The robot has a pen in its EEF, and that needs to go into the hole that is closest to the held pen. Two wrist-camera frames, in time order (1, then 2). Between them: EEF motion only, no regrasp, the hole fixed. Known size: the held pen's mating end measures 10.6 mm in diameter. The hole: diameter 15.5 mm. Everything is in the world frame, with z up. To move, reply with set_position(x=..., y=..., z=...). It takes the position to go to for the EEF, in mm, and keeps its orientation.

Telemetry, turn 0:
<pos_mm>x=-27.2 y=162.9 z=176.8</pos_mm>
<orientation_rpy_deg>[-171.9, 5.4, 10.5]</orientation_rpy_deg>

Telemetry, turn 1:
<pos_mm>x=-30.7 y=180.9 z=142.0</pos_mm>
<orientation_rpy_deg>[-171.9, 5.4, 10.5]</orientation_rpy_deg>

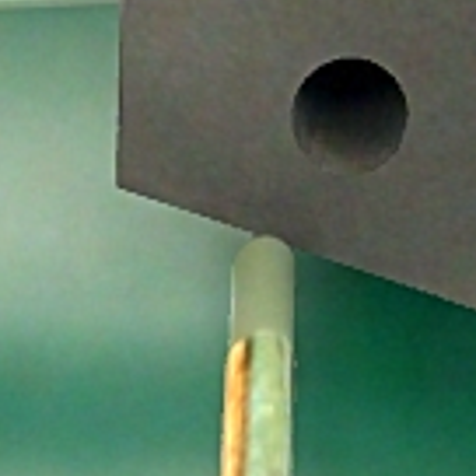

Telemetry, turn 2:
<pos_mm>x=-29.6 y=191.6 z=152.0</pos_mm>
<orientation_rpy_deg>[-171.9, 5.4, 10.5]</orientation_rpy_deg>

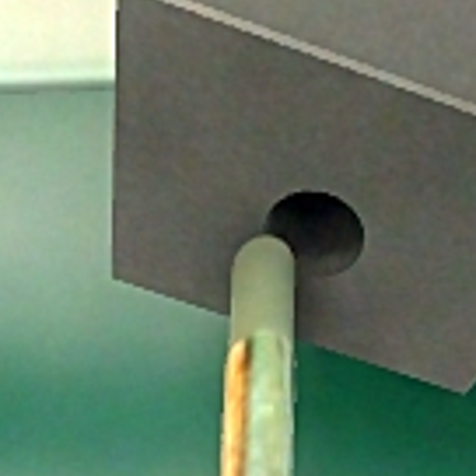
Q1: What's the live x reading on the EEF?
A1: -29.6 mm
